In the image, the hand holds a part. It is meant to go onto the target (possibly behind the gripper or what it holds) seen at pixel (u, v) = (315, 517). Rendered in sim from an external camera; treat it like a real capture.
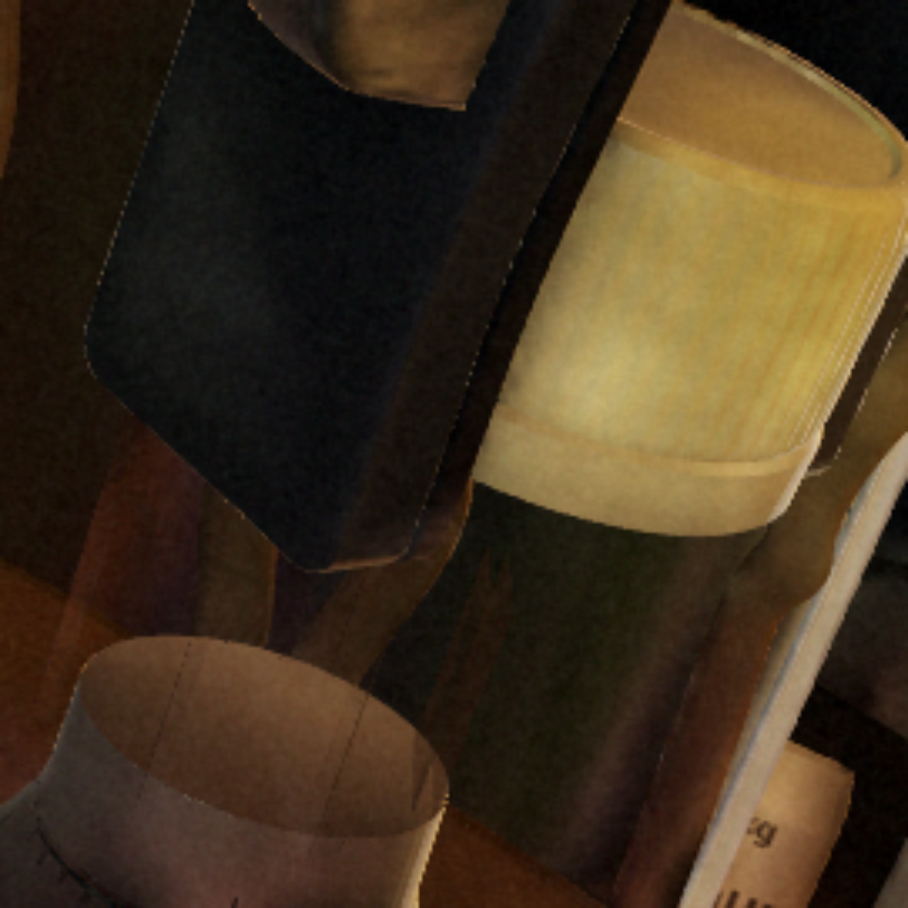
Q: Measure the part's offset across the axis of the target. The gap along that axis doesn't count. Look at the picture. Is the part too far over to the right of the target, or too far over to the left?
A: right
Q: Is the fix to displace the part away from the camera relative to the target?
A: Yes
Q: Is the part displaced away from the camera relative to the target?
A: No
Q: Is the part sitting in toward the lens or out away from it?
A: in
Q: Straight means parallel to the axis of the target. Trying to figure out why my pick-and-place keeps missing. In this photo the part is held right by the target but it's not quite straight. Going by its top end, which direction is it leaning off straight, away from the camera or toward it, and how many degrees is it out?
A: Toward the camera, 5°
